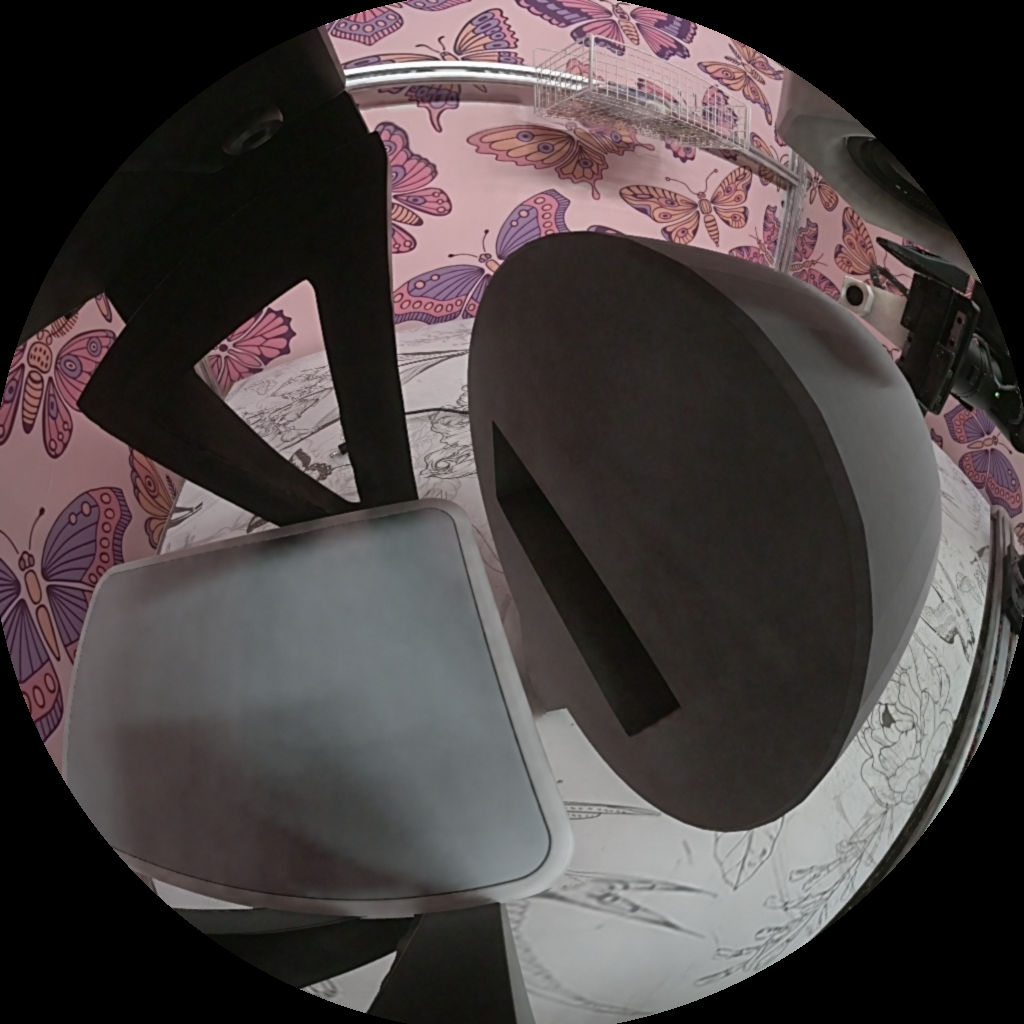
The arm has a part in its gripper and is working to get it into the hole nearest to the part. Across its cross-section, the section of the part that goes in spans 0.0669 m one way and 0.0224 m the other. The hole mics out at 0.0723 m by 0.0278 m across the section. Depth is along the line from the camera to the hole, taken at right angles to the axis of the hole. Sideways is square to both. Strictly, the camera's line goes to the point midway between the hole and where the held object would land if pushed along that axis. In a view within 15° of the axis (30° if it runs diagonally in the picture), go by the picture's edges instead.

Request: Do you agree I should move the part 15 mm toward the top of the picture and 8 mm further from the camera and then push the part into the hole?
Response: No. Tilt the part's tail end 6.7° toward the bottom of the picture, pivoting on its leading end. Then make that move, and push it straight in.
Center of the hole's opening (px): x=557, y=569
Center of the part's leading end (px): x=509, y=673
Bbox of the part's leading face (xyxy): [465, 500, 585, 856]
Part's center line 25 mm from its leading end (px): x=362, y=702
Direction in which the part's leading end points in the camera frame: [0.96, -0.18, 0.22]
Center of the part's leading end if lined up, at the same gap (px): x=475, y=599
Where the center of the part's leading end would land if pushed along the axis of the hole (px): x=601, y=633
